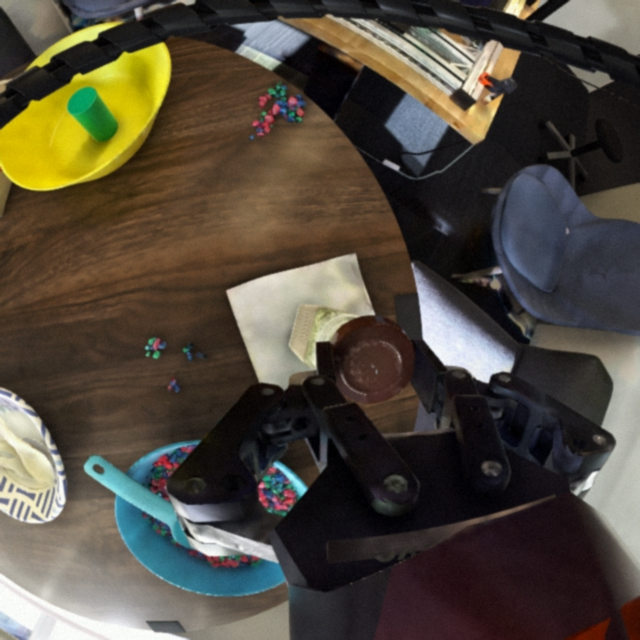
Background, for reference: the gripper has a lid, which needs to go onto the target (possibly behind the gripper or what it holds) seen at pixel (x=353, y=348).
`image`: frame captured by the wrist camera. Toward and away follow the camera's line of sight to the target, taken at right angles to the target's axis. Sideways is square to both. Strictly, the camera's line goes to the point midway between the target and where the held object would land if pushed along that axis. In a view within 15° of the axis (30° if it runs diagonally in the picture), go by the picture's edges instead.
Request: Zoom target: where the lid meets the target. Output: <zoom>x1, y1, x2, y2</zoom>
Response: <zoom>300, 280, 430, 410</zoom>
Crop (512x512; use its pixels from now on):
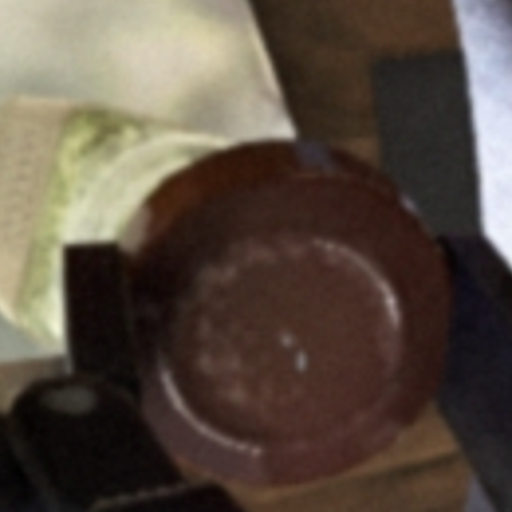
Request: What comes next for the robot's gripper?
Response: Tilt the lid's back end 19.3 deg toward the top of the picture and 3.9 deg to the far side, pivoting on its leading end. Then guide it straight on.
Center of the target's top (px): (208, 269)
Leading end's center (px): (271, 298)
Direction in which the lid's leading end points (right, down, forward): [-0.02, -0.33, 0.94]
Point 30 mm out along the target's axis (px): (282, 302)
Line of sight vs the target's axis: 20.4 deg
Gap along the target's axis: 25.9 mm
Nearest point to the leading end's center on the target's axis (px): (270, 297)
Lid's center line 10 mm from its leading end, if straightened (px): (300, 311)
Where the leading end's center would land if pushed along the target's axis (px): (209, 270)
